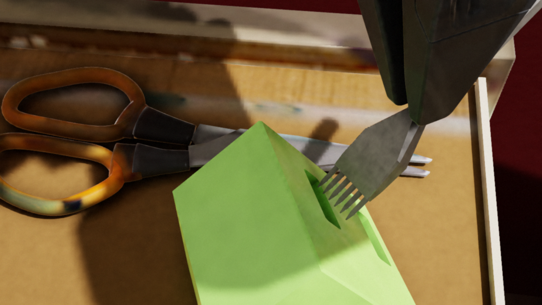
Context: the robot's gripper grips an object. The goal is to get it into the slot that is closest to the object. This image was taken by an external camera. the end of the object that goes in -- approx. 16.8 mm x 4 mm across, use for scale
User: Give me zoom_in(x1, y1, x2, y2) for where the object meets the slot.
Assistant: zoom_in(250, 80, 460, 290)
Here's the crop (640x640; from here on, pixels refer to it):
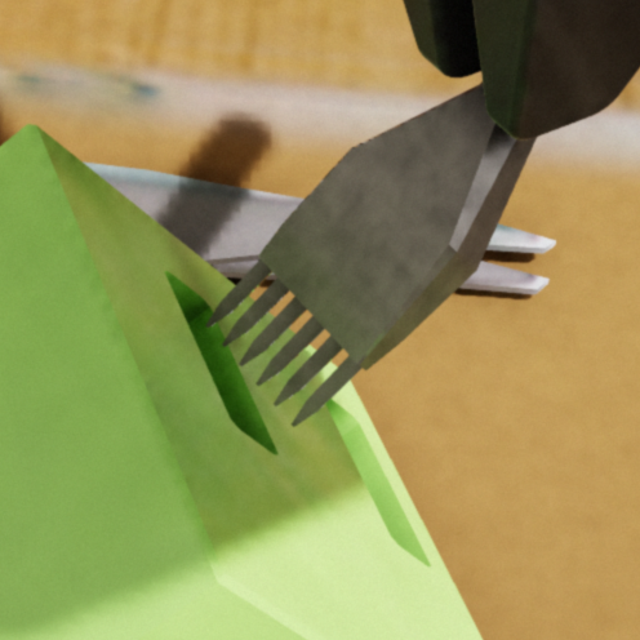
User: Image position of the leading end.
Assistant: (248, 375)
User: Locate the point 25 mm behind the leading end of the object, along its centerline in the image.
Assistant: (444, 176)
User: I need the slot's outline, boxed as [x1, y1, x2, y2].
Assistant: [161, 266, 281, 459]
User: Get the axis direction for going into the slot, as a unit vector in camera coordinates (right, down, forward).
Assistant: [-0.75, 0.60, 0.27]
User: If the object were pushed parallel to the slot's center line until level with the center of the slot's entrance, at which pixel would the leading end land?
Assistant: (235, 384)
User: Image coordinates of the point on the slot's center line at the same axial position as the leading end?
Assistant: (233, 350)
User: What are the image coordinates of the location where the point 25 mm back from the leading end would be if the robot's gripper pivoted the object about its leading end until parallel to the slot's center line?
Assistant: (470, 209)
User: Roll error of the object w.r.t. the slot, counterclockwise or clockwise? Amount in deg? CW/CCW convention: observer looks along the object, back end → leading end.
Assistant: counterclockwise, 6 deg
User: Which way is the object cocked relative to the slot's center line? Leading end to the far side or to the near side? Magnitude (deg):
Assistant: near side, 8 deg
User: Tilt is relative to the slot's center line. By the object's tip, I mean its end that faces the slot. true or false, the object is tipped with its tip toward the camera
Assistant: true
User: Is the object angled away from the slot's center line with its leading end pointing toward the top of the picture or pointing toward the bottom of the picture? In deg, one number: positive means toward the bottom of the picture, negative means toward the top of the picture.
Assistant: +9
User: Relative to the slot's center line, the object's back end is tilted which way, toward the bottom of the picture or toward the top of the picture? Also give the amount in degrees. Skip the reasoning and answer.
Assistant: up, 9 deg
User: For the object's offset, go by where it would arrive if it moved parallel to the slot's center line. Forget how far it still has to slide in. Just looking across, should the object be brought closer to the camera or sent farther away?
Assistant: farther away
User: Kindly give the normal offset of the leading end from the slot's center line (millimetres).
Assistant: 2.7 mm
